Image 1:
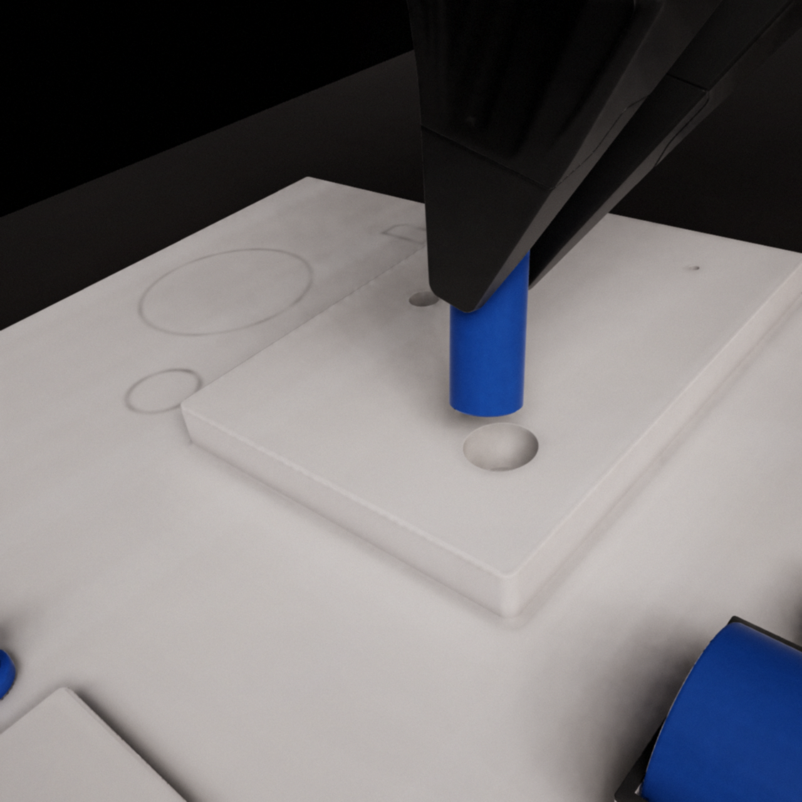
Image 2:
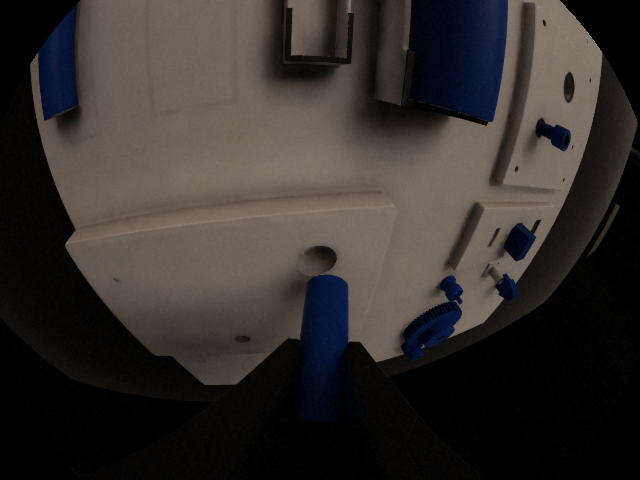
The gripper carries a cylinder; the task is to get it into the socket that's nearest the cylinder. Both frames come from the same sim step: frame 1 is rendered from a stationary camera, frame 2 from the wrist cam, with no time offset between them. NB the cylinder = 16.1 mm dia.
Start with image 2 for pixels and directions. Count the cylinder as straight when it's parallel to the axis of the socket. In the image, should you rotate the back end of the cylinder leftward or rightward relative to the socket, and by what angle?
Rightward, 16°

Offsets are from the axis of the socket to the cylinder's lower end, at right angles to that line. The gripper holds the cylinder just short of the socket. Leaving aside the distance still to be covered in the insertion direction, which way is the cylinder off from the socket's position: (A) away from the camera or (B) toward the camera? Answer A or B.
A

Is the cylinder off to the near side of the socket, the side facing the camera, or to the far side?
far

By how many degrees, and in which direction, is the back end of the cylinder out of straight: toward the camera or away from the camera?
2°, away from the camera

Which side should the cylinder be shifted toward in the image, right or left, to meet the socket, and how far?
Left, 1.2 mm

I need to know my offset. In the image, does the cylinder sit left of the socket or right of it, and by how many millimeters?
Right of it, 1.2 mm

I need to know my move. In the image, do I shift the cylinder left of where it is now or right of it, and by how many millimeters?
Left of it, 1.2 mm
